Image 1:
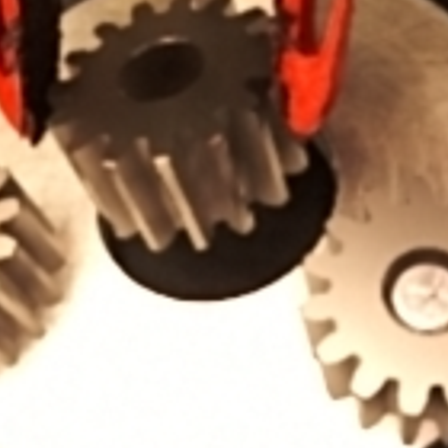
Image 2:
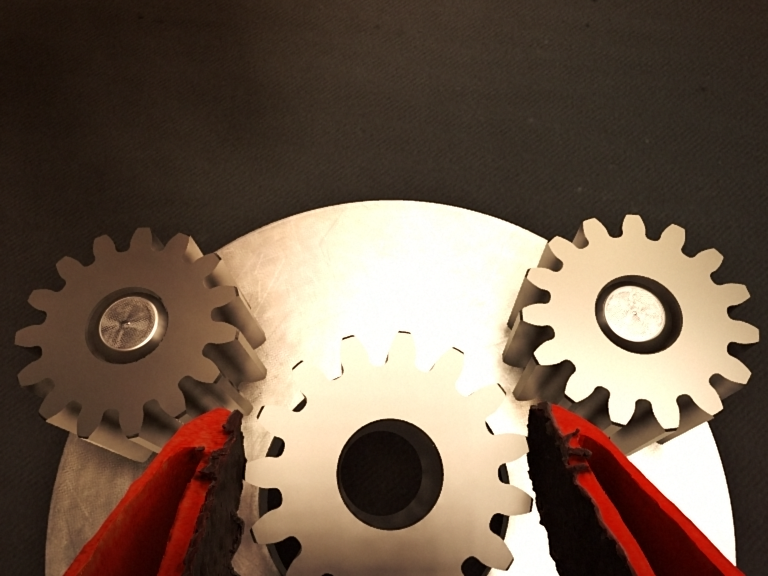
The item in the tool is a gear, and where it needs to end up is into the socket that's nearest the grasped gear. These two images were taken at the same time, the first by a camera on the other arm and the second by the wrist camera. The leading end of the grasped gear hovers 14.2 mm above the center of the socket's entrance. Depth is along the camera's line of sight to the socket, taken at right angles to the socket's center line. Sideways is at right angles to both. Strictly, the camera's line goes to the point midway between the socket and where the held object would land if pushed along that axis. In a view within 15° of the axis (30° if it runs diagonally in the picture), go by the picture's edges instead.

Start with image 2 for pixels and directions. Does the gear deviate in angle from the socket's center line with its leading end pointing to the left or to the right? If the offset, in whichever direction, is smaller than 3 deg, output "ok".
Left
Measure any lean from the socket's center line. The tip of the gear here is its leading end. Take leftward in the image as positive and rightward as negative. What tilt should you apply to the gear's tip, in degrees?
-5.4°
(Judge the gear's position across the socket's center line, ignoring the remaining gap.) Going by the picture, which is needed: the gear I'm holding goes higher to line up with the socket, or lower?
lower
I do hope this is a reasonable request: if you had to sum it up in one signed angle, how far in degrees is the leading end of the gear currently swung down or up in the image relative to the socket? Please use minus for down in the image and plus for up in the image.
+8.3°
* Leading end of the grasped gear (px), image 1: [198, 161]
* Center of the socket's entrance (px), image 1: [214, 191]
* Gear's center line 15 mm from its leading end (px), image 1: [177, 109]
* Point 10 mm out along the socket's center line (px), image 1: [204, 167]
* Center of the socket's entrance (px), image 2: [383, 488]
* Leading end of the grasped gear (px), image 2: [381, 472]
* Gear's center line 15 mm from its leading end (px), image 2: [386, 472]
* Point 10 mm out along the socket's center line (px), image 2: [381, 482]
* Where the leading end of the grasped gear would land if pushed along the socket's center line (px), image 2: [384, 482]
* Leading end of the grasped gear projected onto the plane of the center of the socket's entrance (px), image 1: [212, 195]
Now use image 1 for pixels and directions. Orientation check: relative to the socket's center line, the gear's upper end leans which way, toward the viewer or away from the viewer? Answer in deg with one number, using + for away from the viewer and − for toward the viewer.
9.9
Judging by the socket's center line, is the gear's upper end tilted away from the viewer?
Yes
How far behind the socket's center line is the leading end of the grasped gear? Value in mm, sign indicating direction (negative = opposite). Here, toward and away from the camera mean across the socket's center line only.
-0.9
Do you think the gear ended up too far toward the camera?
Yes
